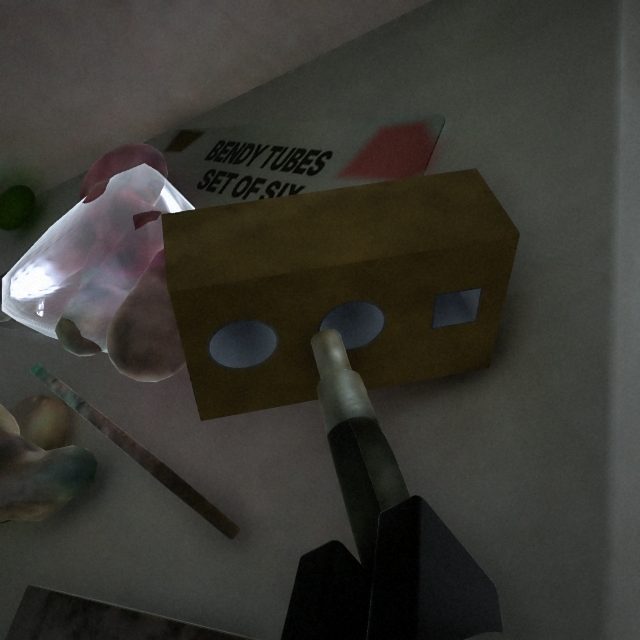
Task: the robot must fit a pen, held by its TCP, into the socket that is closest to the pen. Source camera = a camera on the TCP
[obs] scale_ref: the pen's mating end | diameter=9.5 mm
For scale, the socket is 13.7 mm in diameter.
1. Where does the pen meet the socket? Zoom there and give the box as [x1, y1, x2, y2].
[180, 280, 430, 530]
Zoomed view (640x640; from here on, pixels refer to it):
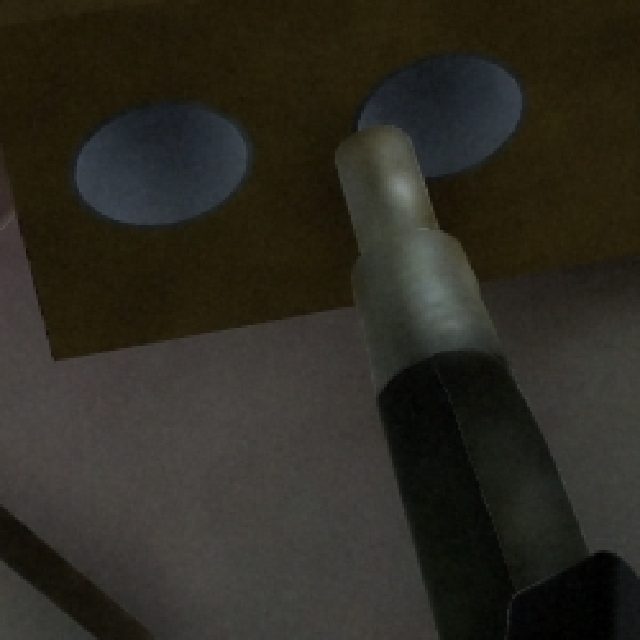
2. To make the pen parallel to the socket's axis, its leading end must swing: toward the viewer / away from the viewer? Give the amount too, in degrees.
away, 4°
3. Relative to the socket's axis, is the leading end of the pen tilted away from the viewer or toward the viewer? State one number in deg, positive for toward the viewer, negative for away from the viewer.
4
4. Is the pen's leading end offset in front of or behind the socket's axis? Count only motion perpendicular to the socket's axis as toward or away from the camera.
in front
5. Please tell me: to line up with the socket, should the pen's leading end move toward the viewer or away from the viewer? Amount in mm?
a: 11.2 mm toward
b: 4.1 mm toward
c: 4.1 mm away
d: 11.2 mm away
c
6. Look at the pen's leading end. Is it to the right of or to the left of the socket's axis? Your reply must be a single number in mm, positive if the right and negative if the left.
-5.9
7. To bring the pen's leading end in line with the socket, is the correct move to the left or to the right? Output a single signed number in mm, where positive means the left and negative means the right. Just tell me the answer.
-5.9
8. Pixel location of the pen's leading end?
(372, 148)
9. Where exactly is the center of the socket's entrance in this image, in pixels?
(440, 119)
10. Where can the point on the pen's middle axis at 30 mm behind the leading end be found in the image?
(479, 484)
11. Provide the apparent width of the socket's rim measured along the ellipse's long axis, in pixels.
168 px
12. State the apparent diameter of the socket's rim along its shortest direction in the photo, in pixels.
112 px
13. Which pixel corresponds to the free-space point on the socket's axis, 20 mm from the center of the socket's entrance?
(505, 309)
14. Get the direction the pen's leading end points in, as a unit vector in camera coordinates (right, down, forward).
[-0.23, -0.73, 0.64]
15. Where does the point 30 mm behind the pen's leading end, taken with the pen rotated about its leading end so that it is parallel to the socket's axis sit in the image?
(469, 471)
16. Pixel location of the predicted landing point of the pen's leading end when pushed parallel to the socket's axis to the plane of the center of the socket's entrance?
(360, 108)
